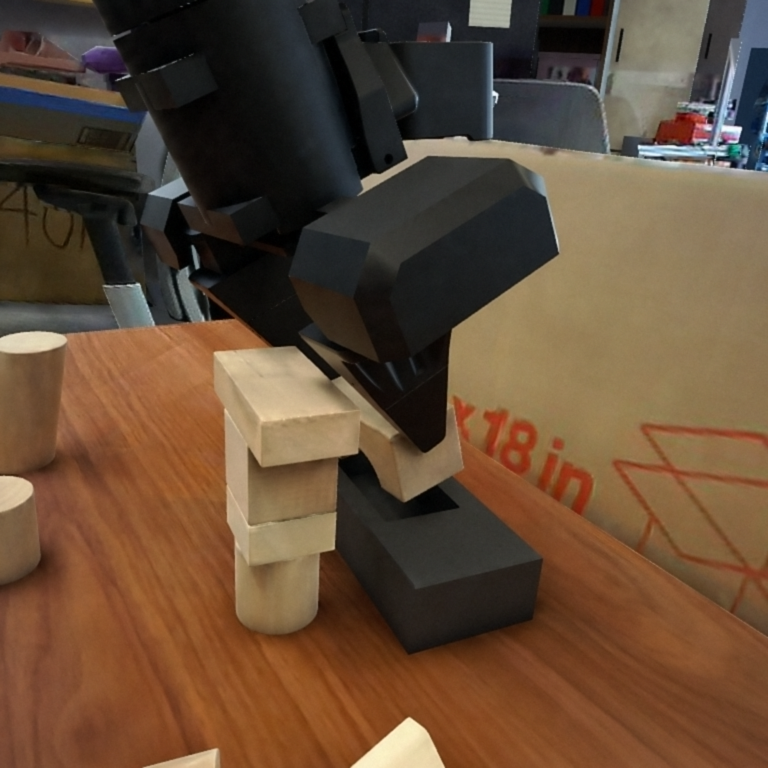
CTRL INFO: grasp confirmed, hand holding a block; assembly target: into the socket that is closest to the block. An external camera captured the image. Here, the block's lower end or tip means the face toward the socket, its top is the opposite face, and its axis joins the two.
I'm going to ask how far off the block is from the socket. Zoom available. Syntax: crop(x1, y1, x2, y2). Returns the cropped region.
crop(270, 350, 500, 580)
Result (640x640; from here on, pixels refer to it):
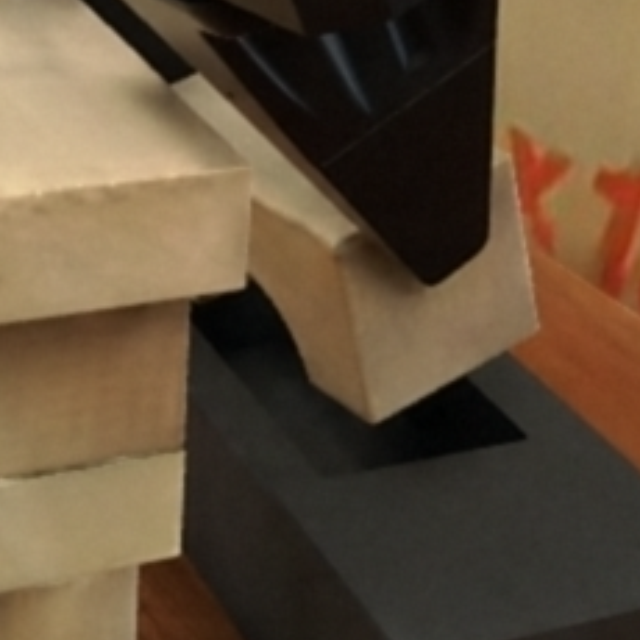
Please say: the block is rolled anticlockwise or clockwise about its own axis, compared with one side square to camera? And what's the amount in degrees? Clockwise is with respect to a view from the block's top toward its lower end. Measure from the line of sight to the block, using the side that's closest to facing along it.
Anticlockwise, 28°
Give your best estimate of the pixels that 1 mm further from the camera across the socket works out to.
3.2
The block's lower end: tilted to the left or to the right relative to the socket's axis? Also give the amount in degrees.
Right, 14°
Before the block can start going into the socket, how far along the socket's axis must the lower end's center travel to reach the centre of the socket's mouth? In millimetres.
8.4 mm
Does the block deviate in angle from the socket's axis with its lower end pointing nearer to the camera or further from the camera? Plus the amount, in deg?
Further, 6°
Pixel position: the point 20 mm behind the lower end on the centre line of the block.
(309, 184)
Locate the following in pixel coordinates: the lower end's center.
(334, 301)
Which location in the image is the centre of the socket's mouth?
(329, 351)
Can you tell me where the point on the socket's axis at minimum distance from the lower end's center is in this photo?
(333, 301)
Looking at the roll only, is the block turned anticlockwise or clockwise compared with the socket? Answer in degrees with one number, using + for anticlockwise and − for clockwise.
9
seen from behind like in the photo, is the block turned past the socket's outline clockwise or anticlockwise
anticlockwise
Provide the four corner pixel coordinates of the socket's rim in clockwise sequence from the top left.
(152, 275), (334, 250), (531, 438), (322, 479)
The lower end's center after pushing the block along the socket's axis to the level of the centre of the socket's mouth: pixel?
(330, 351)
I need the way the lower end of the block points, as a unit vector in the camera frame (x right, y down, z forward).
[0.18, 0.89, 0.43]
